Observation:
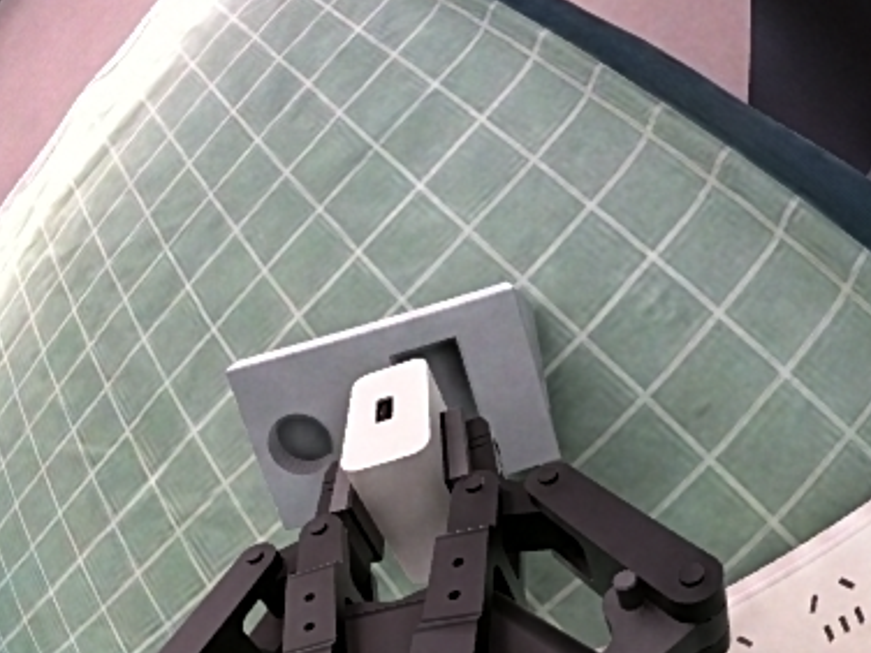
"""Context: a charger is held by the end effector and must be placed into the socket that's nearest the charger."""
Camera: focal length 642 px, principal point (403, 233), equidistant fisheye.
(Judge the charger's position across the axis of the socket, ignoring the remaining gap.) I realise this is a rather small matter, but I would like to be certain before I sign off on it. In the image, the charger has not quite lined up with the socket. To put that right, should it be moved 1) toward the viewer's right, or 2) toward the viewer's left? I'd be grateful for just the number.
1
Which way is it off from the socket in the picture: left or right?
Left
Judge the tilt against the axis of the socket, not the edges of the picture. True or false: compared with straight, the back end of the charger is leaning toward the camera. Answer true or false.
false
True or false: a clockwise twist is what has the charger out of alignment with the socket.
False
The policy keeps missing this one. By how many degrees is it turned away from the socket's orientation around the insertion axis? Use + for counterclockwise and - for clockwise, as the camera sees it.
4°
